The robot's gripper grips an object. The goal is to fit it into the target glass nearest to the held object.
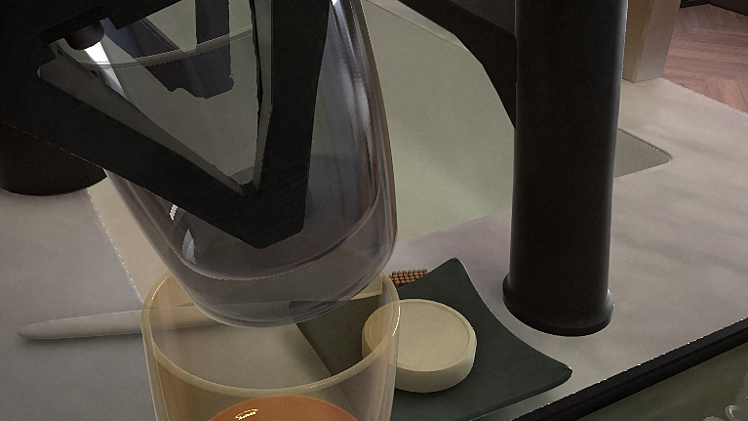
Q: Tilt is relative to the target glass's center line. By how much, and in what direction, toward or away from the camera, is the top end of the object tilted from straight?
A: 5° toward the camera
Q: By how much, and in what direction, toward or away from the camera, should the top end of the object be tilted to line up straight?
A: 5° away from the camera
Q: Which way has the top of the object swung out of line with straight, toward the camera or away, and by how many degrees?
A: Toward the camera, 5°
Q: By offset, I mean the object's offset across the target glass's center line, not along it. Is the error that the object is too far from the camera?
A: Yes
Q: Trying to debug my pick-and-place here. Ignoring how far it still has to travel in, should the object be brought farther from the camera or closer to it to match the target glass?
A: Closer
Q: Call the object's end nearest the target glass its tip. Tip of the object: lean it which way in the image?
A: Left
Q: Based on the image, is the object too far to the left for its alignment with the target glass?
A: No
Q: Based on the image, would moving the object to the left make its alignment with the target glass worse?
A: No
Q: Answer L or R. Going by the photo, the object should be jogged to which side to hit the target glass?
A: L
